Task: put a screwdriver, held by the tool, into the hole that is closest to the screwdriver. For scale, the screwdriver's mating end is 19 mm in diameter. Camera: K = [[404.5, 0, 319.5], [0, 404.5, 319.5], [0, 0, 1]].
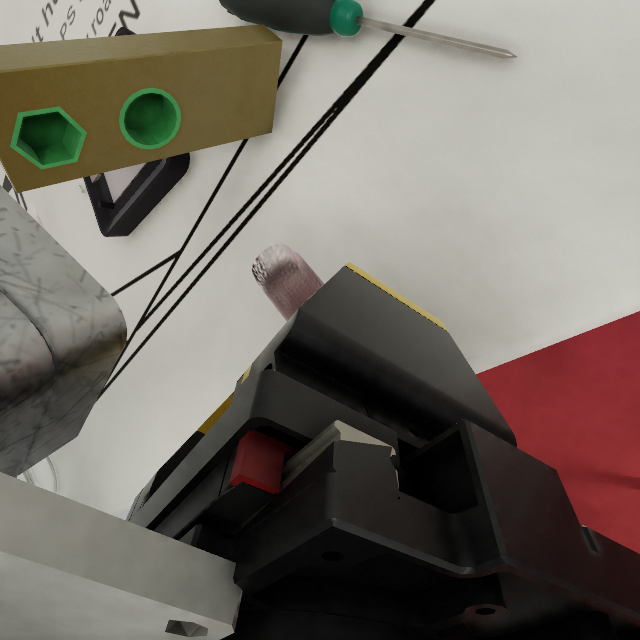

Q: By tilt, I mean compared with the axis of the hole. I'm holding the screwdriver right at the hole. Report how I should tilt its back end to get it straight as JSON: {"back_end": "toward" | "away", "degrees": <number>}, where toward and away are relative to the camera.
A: {"back_end": "toward", "degrees": 8}

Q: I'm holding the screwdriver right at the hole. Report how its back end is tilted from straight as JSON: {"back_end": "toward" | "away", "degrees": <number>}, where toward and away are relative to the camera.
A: {"back_end": "away", "degrees": 8}

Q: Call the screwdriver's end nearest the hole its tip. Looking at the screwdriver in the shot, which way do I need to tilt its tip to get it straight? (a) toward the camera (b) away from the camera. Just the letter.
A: b
